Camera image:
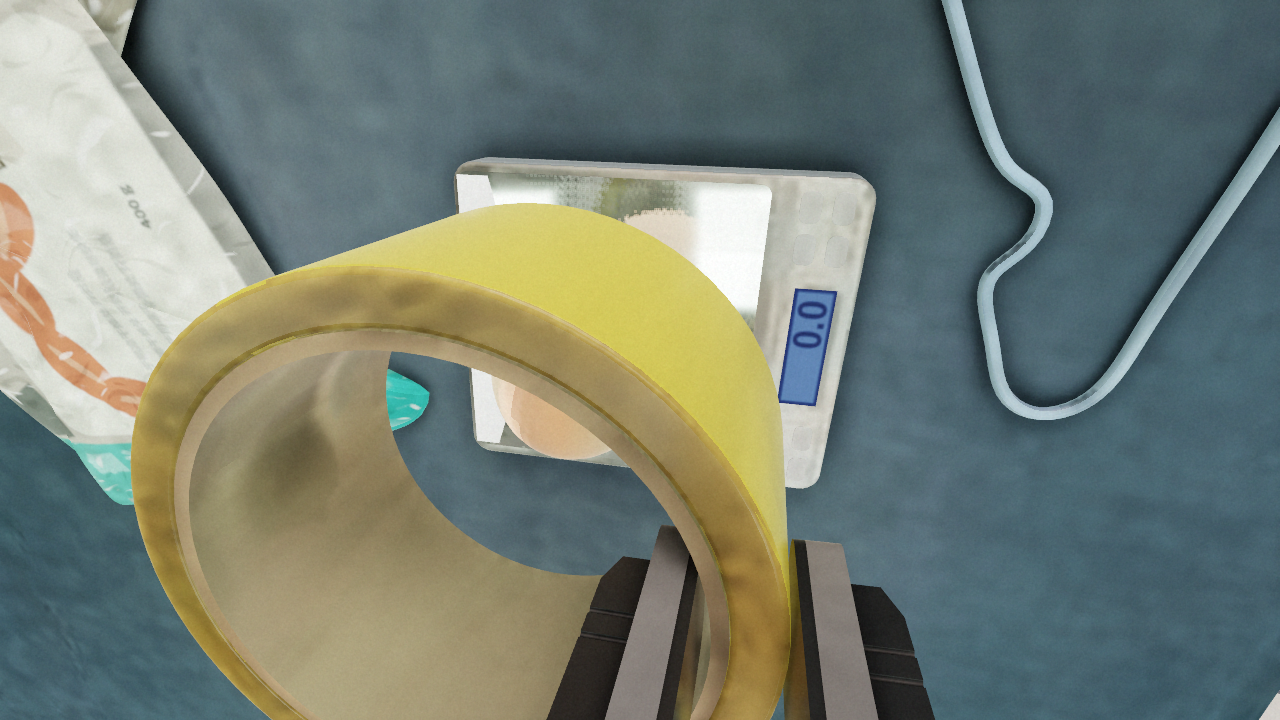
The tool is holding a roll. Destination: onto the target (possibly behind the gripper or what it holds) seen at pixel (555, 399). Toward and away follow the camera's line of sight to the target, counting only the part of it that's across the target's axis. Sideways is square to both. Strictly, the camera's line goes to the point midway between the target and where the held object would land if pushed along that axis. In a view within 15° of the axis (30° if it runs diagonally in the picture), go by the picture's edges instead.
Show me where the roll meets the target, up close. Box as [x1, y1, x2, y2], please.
[110, 10, 820, 720]
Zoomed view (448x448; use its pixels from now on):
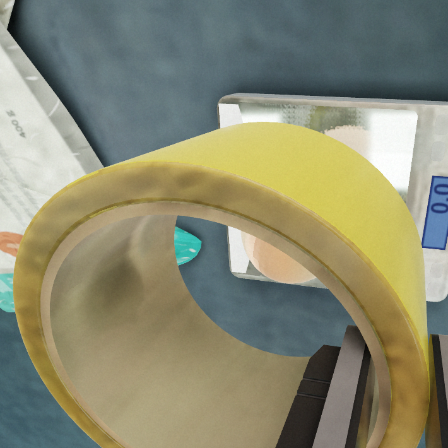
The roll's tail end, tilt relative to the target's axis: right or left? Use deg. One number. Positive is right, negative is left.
-1
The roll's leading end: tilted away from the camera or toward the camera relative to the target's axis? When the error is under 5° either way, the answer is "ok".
ok
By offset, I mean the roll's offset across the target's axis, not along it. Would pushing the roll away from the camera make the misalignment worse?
No
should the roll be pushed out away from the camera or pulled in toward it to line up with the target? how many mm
pushed out away from the camera, 2.6 mm
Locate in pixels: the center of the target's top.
[281, 245]
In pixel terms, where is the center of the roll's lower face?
[278, 266]
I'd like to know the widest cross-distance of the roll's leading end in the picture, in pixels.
289 px
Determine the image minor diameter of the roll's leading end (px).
240 px
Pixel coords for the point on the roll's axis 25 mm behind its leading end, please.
[250, 307]
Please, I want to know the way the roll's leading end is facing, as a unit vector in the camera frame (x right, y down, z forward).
[0.19, -0.38, 0.90]
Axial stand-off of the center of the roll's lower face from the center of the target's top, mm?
16.5 mm
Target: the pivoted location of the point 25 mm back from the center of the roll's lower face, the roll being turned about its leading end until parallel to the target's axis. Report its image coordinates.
[252, 309]
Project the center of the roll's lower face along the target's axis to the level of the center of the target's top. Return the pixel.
[291, 245]
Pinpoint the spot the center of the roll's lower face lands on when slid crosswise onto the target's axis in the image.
[266, 266]
